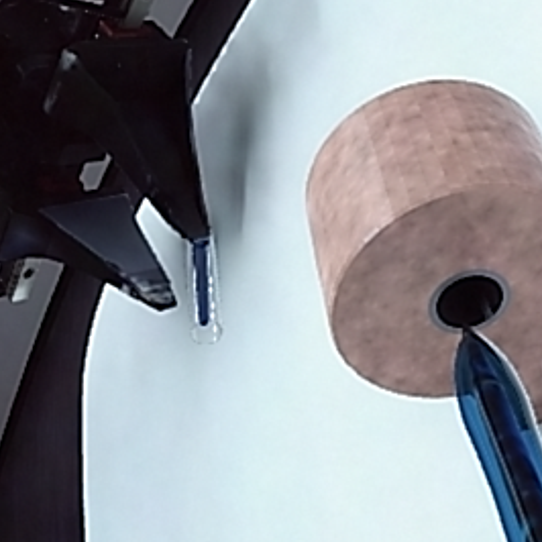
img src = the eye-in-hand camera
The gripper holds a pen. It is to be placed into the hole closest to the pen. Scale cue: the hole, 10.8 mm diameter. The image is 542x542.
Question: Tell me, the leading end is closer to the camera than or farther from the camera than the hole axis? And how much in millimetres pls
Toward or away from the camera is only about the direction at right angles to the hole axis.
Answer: 2.0 mm farther
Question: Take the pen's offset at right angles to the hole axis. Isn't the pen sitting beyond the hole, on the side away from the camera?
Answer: Yes
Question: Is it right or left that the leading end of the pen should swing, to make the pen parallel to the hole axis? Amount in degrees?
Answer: 0 deg
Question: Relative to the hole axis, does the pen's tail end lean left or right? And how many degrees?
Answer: 0 deg
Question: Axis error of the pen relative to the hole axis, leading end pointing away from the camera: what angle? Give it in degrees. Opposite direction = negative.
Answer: 9
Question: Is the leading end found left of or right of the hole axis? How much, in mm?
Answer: 1.9 mm left
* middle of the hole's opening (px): (469, 302)
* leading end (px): (464, 323)
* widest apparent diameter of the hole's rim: 70 px
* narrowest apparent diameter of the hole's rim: 49 px
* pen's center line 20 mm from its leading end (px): (493, 404)
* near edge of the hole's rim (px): (461, 278)
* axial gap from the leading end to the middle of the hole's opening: 2.0 mm
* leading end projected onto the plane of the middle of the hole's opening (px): (461, 315)
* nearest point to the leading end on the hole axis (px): (473, 311)
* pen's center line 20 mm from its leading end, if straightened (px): (499, 419)
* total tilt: 9 deg
